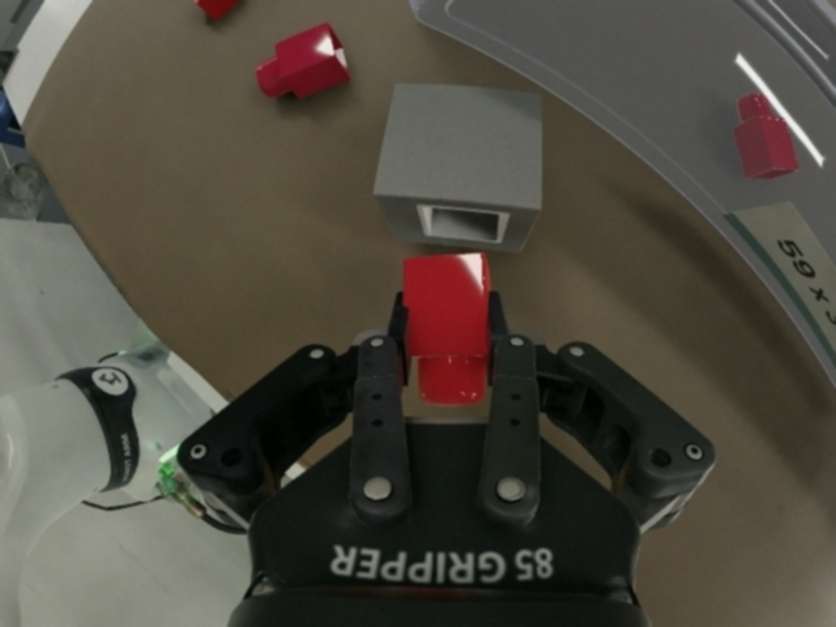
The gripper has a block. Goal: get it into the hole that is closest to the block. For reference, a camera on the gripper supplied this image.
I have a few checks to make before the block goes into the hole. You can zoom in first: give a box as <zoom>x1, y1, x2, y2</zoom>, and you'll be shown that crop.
<zoom>310, 90, 630, 410</zoom>
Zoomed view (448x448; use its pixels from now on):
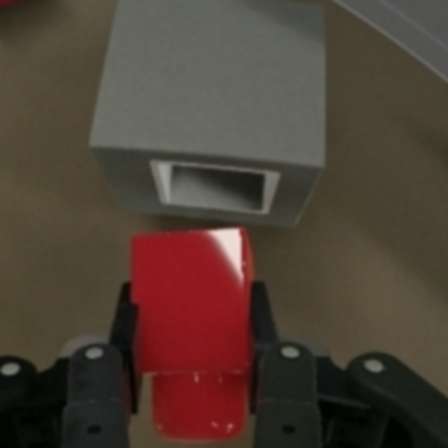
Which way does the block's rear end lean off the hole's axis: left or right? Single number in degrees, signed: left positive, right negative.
-8
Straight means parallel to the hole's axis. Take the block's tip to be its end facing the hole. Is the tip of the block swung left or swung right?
It's swung left.
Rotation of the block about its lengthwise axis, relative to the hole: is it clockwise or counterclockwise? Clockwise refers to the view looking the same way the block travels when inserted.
Counterclockwise
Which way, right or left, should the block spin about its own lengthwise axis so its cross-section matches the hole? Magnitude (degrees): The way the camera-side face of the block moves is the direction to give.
8° right
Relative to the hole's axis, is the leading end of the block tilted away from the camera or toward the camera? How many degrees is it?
2° away
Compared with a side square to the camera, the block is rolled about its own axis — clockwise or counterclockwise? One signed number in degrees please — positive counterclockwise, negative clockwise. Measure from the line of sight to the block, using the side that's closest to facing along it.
9
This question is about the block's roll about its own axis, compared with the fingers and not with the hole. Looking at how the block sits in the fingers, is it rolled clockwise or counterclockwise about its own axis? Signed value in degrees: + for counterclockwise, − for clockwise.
9
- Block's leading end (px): (196, 246)
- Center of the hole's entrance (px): (214, 189)
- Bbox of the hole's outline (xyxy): [157, 163, 272, 211]
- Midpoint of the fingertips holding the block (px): (193, 307)
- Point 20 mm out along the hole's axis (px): (208, 250)
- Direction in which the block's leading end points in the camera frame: [0.00, -0.99, 0.16]
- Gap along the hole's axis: 20 mm
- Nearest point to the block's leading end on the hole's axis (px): (208, 249)
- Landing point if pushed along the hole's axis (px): (203, 185)
